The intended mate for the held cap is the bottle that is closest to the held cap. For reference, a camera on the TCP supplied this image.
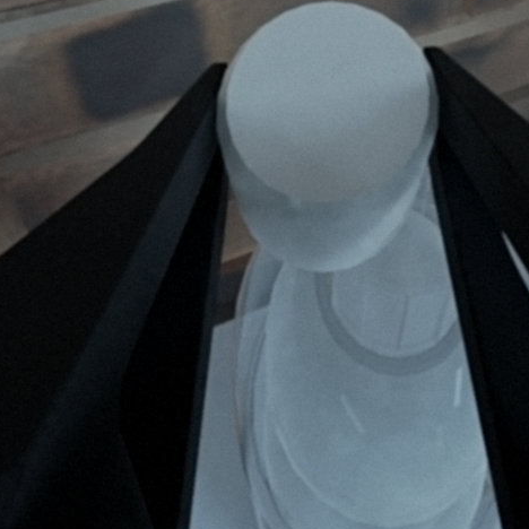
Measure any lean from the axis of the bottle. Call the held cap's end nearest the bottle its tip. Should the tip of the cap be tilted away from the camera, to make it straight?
No

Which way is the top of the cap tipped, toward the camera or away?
toward

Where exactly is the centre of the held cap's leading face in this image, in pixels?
(326, 160)

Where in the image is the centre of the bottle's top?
(403, 211)

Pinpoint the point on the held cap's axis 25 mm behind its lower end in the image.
(327, 103)

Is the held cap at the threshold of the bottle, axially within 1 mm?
No

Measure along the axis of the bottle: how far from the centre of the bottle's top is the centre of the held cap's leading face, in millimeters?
15 mm

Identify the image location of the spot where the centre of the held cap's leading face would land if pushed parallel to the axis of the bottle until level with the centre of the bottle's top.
(326, 201)
